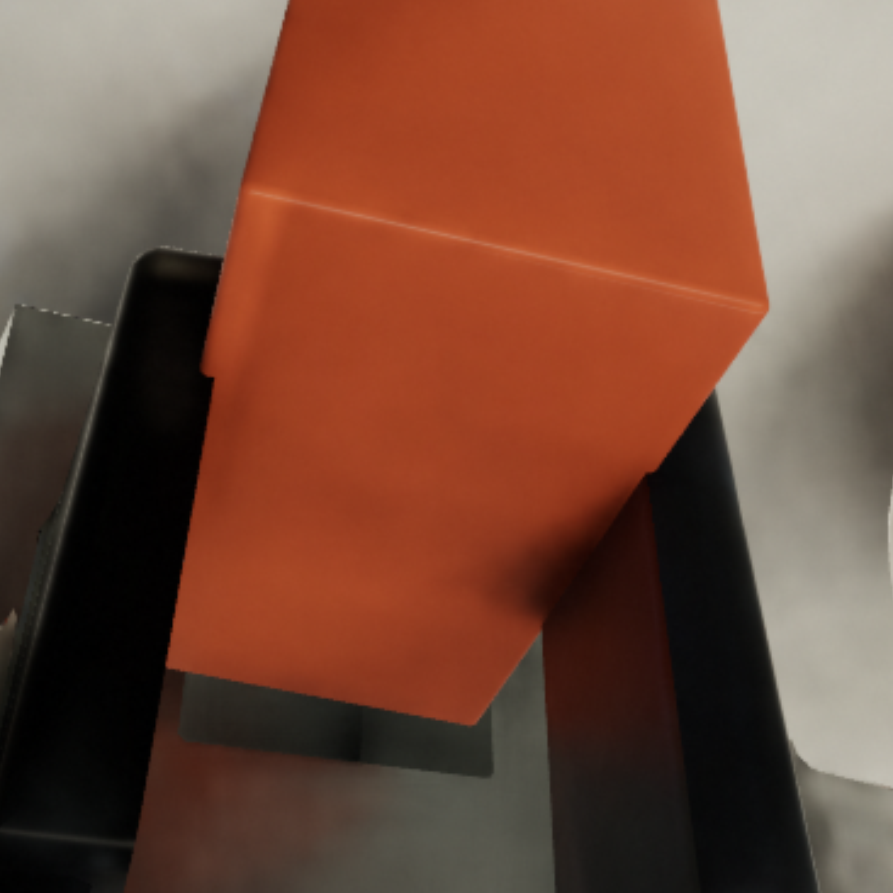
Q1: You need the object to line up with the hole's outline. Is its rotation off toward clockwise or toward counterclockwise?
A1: It's off toward clockwise.

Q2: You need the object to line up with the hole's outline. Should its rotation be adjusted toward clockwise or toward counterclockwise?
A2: It should be adjusted toward counterclockwise.

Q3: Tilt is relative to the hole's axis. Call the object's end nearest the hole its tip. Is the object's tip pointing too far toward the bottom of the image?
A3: Yes

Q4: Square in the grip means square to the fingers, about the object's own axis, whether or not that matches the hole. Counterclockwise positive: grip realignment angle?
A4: +3°

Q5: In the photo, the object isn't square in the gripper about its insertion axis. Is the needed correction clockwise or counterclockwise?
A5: Counterclockwise

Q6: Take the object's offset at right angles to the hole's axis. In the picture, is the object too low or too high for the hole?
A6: It's too high in the picture.

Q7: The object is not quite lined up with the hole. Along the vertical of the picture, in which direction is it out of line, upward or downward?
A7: Upward

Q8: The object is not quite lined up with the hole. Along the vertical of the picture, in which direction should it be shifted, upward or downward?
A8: Downward

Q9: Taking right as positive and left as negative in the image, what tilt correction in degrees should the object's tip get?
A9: -11°

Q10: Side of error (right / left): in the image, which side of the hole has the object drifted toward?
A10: Left
